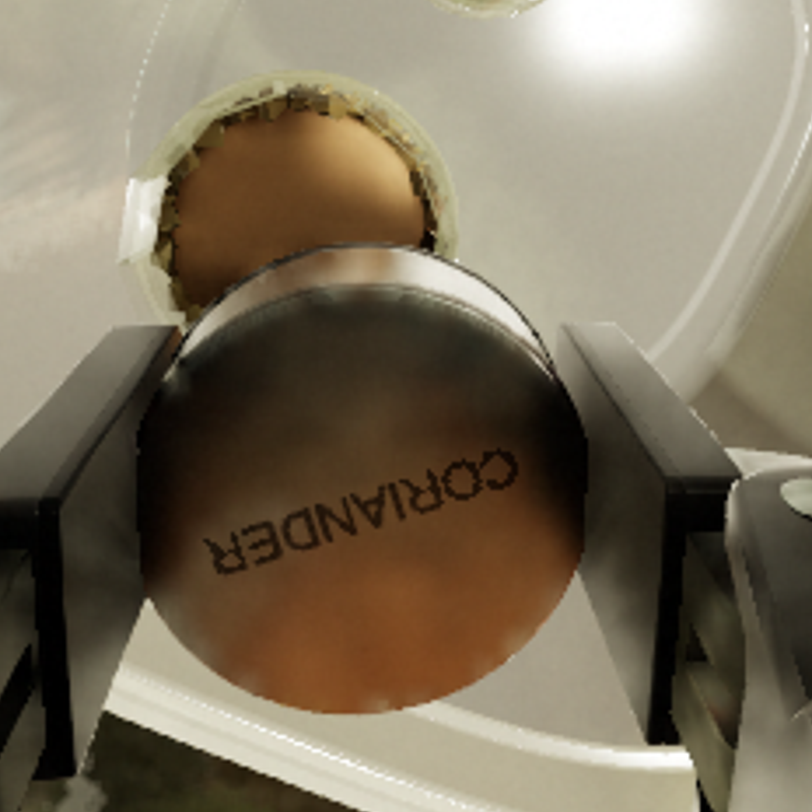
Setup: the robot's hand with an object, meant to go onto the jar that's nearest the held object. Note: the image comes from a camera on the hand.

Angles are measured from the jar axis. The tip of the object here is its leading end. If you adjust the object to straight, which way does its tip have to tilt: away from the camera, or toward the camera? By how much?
Away from the camera, 3 degrees
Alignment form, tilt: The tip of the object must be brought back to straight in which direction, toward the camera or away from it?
The tip must be brought back 3° away from the camera.
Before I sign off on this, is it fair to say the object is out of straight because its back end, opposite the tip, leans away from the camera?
Yes
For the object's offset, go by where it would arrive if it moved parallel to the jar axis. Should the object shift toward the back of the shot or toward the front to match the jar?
Toward the front
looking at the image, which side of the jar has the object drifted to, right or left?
right
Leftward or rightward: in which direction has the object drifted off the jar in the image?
Rightward
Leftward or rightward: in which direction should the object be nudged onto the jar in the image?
Leftward
